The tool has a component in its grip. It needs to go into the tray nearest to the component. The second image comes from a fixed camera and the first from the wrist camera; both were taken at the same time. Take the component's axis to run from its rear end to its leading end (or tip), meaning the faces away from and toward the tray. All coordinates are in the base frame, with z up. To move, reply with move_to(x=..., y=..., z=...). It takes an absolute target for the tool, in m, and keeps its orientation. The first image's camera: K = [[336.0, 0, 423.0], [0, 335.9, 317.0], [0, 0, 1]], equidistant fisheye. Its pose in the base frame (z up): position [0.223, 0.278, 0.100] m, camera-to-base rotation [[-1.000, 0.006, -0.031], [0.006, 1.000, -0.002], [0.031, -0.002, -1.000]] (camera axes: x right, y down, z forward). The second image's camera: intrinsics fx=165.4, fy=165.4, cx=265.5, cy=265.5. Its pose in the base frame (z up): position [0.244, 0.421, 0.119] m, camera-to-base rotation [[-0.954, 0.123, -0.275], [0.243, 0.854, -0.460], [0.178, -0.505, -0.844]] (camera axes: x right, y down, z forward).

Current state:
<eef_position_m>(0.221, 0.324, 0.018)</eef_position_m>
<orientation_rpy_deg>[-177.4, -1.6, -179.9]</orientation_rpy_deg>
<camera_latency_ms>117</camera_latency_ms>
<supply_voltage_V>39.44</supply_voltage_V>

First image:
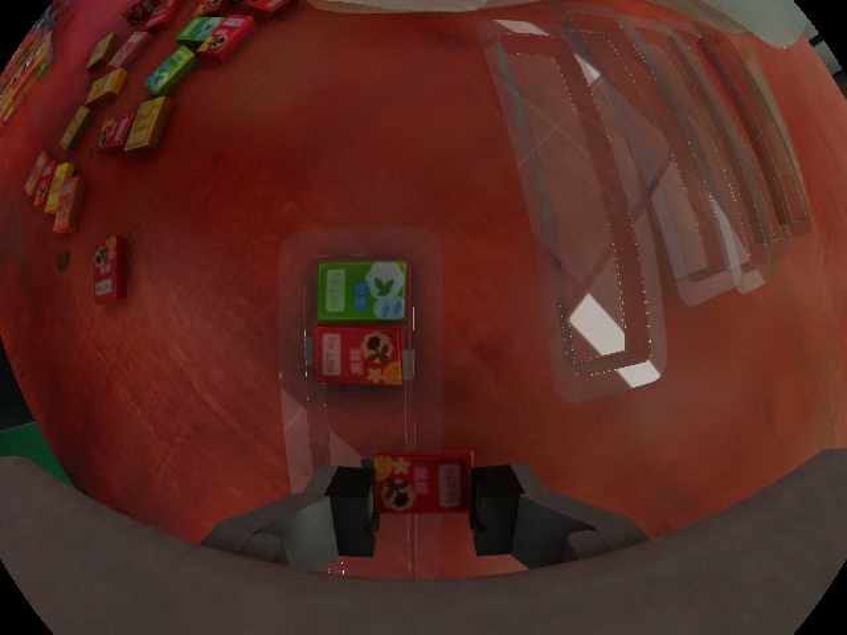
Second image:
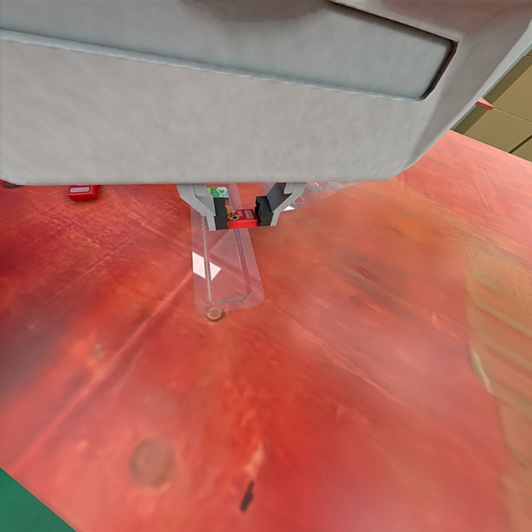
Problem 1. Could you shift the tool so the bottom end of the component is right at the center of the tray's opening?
move_to(x=0.239, y=0.325, z=0.013)
